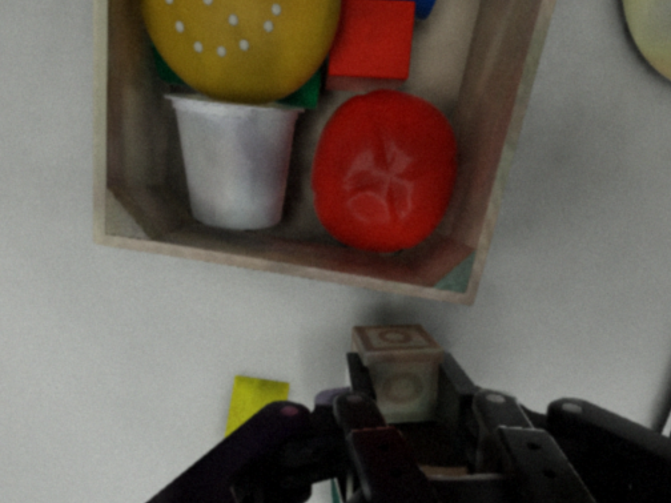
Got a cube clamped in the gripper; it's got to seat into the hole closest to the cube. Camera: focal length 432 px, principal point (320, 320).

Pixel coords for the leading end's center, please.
(391, 404)
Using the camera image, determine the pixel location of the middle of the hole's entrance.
(427, 410)
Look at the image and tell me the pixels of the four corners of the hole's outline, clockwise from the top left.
(385, 392), (454, 392), (478, 431), (396, 431)
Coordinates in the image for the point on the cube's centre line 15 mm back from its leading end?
(393, 370)
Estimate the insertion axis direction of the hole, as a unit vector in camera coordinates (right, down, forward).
[0.00, 0.95, 0.32]
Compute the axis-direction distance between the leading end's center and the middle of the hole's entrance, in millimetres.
2 mm
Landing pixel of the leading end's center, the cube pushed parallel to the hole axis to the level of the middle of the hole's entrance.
(391, 409)
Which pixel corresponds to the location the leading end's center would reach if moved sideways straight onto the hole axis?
(428, 405)
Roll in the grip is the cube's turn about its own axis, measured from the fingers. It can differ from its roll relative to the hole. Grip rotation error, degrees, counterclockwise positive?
+5°
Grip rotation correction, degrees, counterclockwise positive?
-5°
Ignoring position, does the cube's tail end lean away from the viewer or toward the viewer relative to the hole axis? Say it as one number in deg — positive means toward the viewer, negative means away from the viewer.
0
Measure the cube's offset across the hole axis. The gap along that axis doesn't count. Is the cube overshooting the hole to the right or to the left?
left
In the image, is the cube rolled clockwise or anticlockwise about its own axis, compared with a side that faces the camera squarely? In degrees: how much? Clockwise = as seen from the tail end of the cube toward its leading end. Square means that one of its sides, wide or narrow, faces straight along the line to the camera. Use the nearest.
Anticlockwise, 15°
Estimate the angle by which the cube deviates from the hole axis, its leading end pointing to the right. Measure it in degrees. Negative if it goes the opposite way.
0
